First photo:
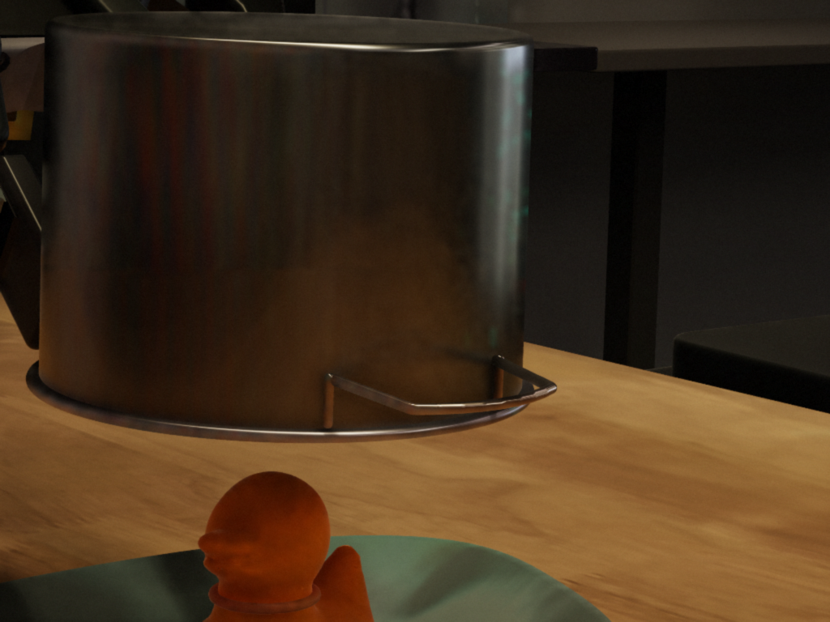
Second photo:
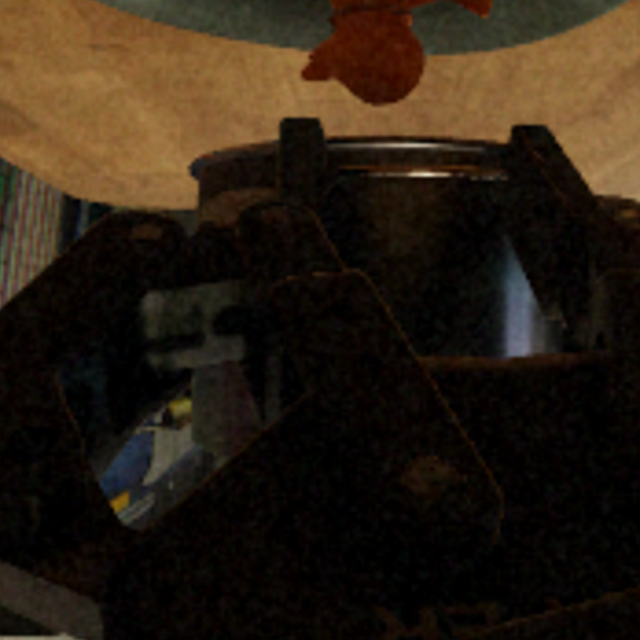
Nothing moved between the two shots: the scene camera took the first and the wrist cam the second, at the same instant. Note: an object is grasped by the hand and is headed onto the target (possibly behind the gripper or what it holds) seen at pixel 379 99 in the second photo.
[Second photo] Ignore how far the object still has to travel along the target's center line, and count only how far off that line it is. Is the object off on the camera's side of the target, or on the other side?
the other side

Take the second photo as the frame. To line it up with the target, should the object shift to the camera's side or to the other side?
the camera's side
